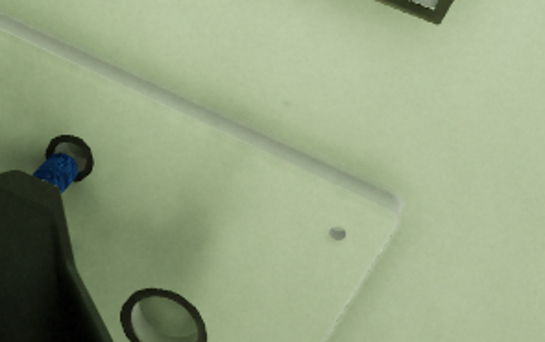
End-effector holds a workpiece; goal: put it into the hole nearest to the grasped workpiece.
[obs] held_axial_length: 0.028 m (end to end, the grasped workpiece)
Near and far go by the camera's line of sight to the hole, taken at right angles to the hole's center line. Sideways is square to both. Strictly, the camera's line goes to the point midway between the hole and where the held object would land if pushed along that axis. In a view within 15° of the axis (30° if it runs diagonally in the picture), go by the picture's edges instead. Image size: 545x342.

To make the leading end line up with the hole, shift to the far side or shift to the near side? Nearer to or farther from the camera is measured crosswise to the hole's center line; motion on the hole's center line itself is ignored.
near side
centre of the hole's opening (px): [69, 158]
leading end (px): [62, 167]
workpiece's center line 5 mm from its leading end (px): [55, 175]
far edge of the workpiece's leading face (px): [53, 178]
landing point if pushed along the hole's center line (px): [64, 165]
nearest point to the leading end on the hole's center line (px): [67, 160]
